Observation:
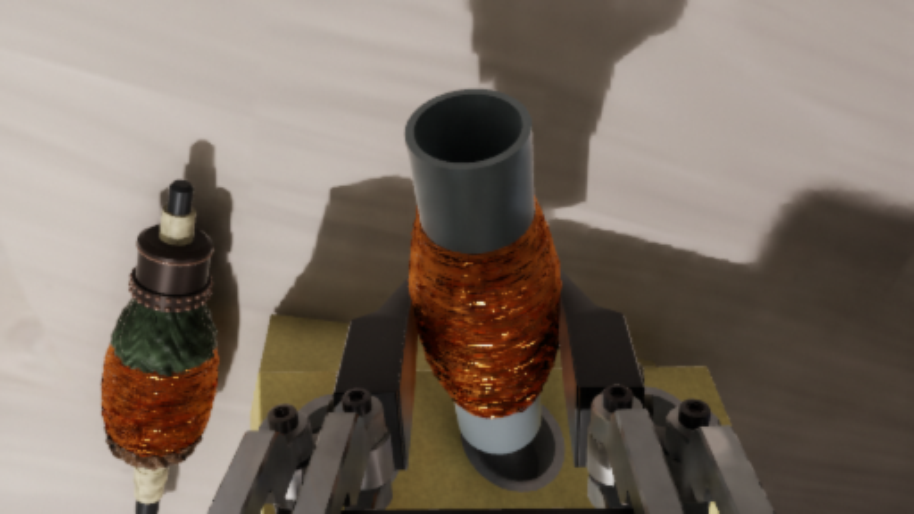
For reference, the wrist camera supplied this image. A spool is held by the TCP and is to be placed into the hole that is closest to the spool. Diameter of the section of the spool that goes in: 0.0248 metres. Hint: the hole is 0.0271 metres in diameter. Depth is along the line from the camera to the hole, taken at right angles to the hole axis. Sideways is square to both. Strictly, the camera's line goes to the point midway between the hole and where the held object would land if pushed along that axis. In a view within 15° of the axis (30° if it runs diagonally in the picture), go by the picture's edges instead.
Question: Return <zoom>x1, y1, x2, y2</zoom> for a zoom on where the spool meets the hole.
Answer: <zoom>320, 94, 740, 514</zoom>
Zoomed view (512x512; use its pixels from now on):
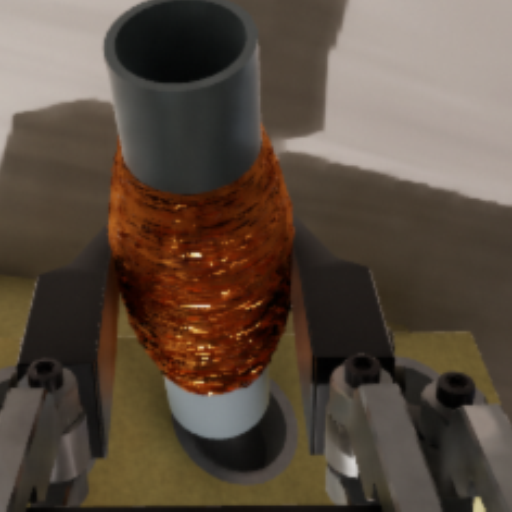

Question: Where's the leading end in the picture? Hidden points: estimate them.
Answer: [218, 392]

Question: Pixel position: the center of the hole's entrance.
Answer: [235, 419]

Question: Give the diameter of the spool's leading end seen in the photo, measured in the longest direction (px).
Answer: 102 px

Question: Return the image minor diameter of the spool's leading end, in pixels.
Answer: 89 px

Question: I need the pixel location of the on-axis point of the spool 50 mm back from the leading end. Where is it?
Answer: [205, 265]

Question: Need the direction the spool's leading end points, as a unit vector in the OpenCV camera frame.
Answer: [0.09, 0.67, 0.74]

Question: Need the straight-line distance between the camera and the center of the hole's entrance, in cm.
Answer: 24.2 cm

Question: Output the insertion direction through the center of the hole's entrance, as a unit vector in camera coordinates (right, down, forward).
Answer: [-0.28, 0.61, 0.74]

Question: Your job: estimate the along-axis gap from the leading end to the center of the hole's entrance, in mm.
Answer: 7 mm

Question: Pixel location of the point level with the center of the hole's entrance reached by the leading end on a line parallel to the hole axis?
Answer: [209, 405]

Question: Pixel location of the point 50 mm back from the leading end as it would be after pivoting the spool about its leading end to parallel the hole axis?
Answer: [297, 278]

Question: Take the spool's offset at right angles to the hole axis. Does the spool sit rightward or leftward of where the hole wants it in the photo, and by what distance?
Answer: Leftward, 7 mm

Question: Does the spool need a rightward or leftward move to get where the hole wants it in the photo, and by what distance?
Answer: Rightward, 7 mm

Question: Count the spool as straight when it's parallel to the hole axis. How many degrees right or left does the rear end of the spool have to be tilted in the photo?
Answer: 19° right.

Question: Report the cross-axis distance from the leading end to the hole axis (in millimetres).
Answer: 7 mm
